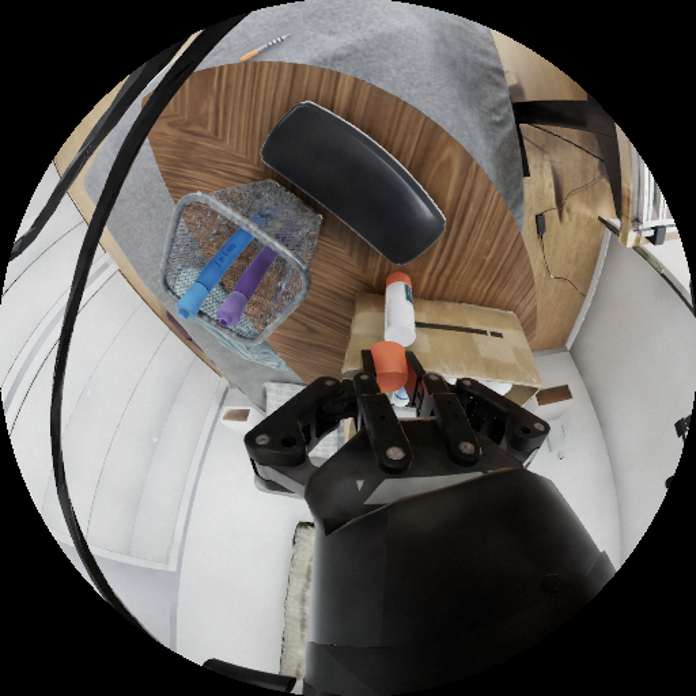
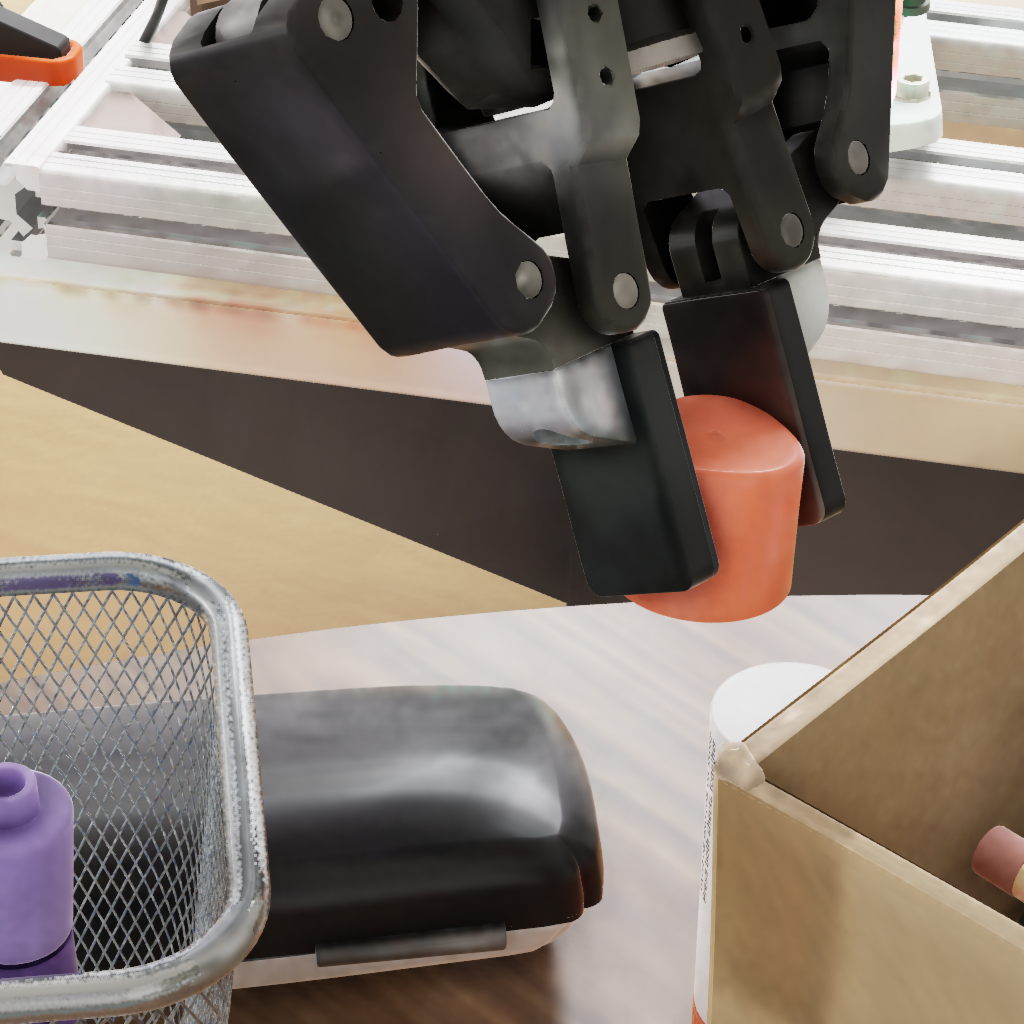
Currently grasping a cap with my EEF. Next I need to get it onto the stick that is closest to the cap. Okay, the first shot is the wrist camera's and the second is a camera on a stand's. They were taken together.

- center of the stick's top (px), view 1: (400, 337)
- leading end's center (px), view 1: (386, 353)
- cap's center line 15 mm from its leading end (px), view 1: (387, 370)
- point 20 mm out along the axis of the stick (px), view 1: (400, 356)
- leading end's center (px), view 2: (699, 576)
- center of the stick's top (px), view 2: (793, 711)
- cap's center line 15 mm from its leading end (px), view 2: (708, 490)
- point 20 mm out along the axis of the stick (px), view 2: (801, 610)
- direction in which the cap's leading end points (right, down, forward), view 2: [-0.06, 0.87, 0.49]
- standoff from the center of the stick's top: 27.6 mm
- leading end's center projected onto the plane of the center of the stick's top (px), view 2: (692, 717)
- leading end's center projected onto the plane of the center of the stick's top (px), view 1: (387, 326)
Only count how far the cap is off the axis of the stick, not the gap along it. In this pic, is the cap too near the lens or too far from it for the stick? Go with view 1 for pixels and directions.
Too near
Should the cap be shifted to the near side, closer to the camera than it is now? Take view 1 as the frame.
No
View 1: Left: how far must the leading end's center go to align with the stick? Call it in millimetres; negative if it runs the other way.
-10.4
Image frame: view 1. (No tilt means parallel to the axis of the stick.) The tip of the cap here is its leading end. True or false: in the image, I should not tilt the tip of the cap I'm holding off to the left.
True
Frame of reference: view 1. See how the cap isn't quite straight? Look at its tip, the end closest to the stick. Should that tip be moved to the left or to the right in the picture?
Right
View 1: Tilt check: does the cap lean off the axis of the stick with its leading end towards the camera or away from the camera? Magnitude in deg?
0.6 deg away
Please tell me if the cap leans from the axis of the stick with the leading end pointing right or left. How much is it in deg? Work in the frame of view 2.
2.3 deg left
